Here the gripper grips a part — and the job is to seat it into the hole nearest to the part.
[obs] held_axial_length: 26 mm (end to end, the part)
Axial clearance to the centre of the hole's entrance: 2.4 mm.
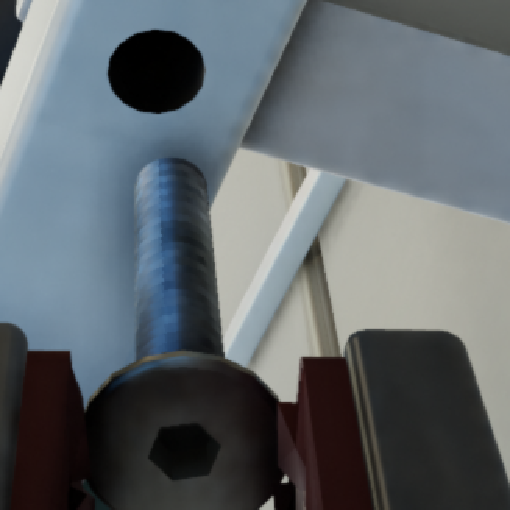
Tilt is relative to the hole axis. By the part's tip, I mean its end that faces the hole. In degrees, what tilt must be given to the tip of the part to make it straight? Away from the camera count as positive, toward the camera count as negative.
-6.6°
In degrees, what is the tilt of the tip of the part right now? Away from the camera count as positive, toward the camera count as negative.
+6.6°
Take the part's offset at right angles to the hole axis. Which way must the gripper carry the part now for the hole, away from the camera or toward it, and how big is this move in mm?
Toward the camera, 7.3 mm.
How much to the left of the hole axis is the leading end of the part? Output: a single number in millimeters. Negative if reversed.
-0.4
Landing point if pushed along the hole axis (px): (169, 164)
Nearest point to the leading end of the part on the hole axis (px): (157, 90)
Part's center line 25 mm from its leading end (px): (183, 440)
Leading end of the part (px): (170, 185)
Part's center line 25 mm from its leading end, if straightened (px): (191, 486)
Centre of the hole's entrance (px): (156, 71)
